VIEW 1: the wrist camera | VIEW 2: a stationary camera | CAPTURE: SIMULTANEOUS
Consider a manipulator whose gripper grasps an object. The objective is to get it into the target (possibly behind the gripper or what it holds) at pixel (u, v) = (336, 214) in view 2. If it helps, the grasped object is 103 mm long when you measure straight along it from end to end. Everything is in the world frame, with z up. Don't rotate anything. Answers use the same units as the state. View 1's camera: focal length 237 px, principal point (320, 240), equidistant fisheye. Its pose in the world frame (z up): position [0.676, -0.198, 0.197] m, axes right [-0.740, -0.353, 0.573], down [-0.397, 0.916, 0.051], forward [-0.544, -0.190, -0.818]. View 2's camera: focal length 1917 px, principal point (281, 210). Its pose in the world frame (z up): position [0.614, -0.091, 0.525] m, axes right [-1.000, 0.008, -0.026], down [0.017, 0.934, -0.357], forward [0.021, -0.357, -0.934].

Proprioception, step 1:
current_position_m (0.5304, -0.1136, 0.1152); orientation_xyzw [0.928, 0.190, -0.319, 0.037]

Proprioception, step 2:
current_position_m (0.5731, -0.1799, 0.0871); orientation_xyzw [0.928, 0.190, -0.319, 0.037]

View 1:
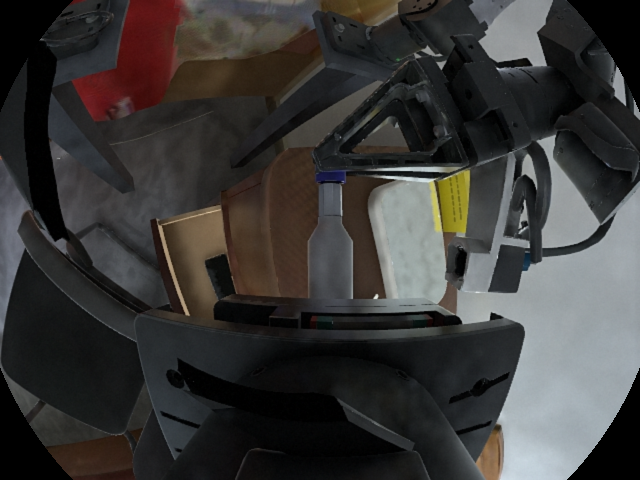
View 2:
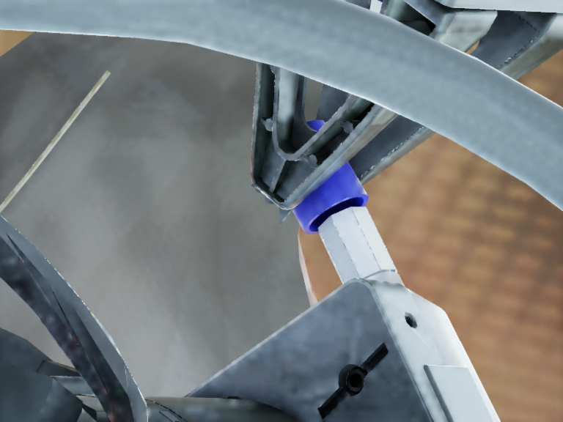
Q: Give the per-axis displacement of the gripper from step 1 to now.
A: (0.0427, -0.0663, -0.0281)
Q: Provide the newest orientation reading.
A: [0.928, 0.190, -0.319, 0.037]
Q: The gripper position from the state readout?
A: (0.5731, -0.1799, 0.0871)
